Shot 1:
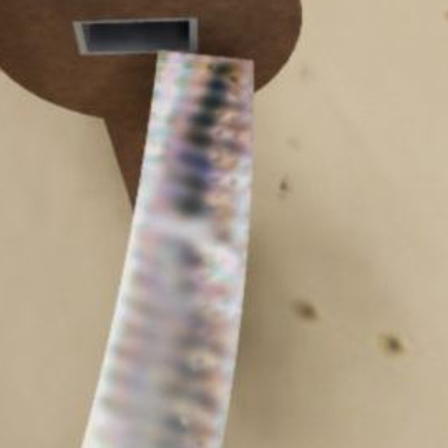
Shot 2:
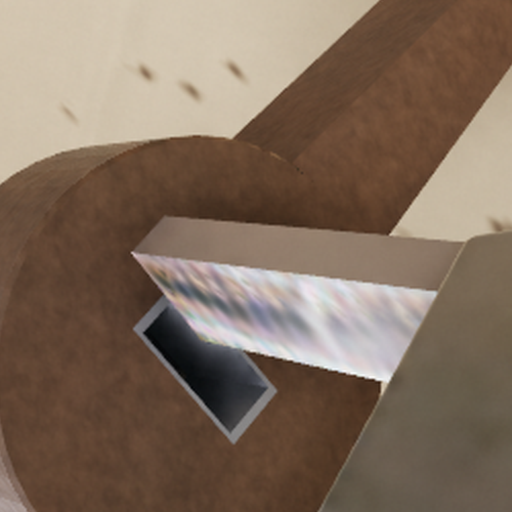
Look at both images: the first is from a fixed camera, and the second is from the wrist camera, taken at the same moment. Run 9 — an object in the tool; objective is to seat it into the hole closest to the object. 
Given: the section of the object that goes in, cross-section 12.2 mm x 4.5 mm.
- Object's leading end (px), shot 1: (206,61)

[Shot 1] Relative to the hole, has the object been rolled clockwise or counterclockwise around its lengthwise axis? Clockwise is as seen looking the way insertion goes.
Counterclockwise

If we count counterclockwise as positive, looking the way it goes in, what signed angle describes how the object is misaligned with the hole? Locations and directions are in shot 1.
2°
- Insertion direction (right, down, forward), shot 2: [-0.60, 0.07, 0.80]
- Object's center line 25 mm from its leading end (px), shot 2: (347,307)
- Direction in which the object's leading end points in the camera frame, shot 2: [-0.63, 0.00, 0.78]

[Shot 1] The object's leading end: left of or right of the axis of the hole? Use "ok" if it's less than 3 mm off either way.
Right
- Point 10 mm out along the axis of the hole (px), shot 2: (264,368)

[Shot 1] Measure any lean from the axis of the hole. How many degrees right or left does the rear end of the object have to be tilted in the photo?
5° right.

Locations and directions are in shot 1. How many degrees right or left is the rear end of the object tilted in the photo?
5° left.
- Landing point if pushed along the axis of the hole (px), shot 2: (164,277)
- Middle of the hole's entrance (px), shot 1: (136,37)
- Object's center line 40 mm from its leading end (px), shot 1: (161,391)
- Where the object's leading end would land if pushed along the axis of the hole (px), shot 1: (205,45)
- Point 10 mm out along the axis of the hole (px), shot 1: (133,104)
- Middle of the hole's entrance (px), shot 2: (207,360)
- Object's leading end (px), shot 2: (178,278)
